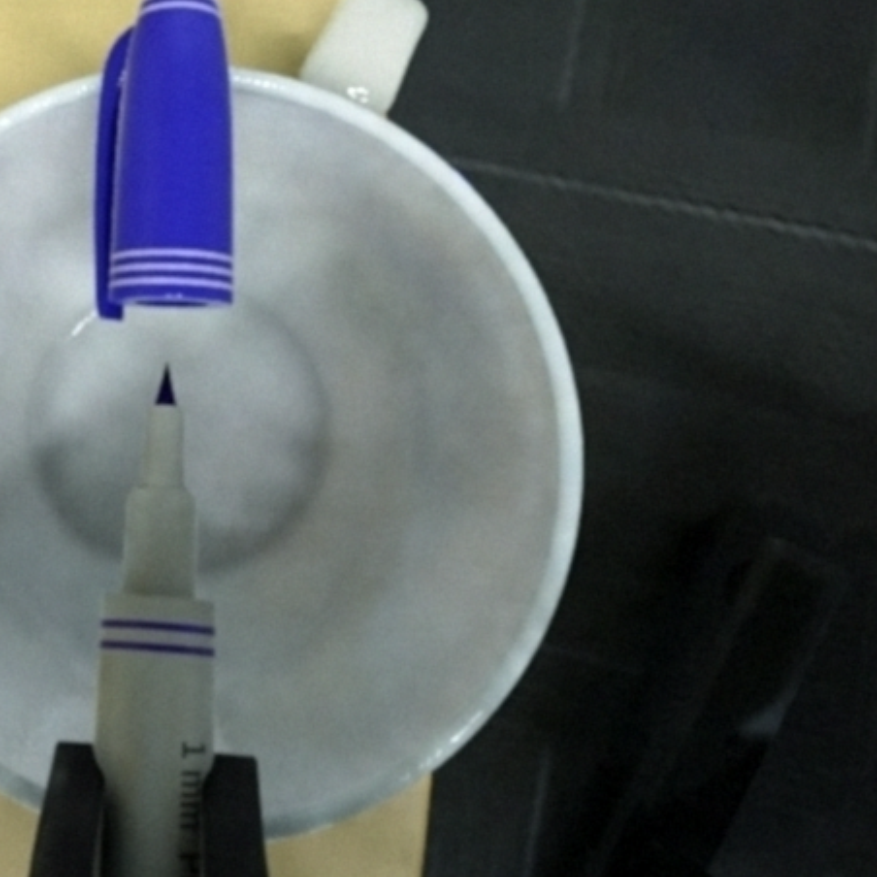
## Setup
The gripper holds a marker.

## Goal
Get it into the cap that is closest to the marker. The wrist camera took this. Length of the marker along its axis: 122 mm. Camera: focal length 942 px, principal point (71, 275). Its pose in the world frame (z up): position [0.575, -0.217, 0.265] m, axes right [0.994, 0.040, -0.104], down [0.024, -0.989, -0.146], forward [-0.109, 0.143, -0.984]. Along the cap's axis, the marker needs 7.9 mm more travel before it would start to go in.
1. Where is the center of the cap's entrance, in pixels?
(170, 303)

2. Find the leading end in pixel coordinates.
(167, 359)

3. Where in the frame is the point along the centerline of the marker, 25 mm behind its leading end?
(161, 526)

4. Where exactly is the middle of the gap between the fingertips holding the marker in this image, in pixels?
(151, 814)

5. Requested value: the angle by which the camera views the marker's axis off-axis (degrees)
72.3°

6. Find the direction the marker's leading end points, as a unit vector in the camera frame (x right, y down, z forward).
[0.07, -0.92, 0.38]

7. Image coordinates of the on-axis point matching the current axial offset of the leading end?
(169, 357)

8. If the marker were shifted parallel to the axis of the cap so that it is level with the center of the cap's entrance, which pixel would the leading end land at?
(168, 307)

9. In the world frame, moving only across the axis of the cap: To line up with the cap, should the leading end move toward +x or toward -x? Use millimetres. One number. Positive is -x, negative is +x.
0

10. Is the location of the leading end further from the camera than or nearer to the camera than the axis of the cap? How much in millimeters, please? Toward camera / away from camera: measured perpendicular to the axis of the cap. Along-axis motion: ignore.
Unclear from this view: probably between 1 mm further and 14 mm further. A closer look or another angle would help.

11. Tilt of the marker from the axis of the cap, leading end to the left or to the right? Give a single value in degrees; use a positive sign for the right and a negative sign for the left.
0.5

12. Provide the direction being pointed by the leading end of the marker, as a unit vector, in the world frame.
[0.01, 0.97, -0.25]

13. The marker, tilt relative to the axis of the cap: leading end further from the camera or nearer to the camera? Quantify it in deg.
Further, 15.6°

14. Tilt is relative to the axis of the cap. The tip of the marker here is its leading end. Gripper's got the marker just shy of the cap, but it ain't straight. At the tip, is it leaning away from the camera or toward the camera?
Away

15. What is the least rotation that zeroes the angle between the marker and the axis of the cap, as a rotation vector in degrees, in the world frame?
[16, 0, 0]

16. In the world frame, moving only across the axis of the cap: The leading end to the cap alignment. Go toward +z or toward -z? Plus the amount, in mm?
Unclear from this view: somewhere between 3 mm -z and 10 mm +z. I'd look again from closer, or from another side.
